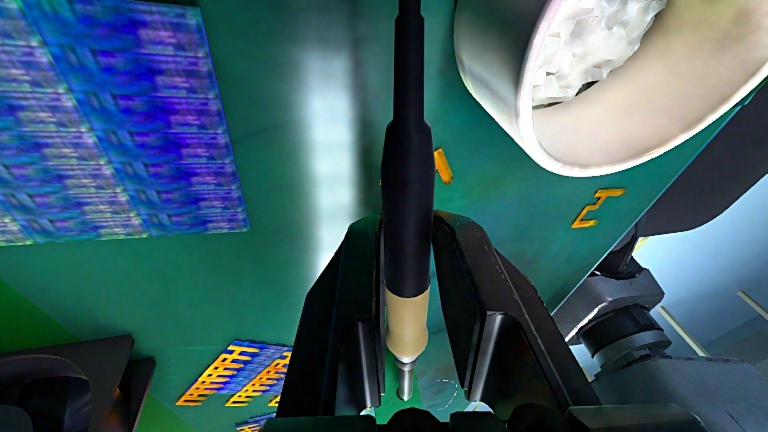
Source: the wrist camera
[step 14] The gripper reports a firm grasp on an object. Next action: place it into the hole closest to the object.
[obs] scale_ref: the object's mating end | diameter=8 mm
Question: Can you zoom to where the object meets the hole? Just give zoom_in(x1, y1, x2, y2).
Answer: zoom_in(380, 332, 480, 432)
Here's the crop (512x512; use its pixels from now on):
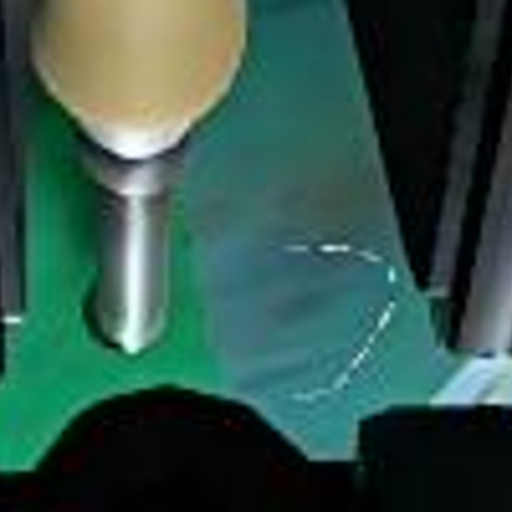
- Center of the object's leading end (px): [131, 347]
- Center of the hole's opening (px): [117, 310]
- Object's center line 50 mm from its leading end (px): [133, 165]
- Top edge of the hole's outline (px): [115, 271]
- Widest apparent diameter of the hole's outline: 78 px
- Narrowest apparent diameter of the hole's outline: 70 px
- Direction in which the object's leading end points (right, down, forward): [0.04, 0.76, 0.65]
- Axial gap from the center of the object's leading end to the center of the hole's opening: 0.19 cm
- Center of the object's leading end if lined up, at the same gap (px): [116, 305]
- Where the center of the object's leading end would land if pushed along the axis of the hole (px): [131, 351]
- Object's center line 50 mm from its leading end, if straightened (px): [131, 205]
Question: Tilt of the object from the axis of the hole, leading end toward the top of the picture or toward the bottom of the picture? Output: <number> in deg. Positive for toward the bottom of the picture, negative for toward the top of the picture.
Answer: 4
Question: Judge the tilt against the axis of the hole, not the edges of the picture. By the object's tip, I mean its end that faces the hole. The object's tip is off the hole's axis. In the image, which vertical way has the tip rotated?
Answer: Down
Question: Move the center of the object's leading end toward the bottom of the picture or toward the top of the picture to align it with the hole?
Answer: Up
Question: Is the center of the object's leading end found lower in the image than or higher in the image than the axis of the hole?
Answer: Lower
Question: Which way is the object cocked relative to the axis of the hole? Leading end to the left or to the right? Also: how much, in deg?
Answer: 0°
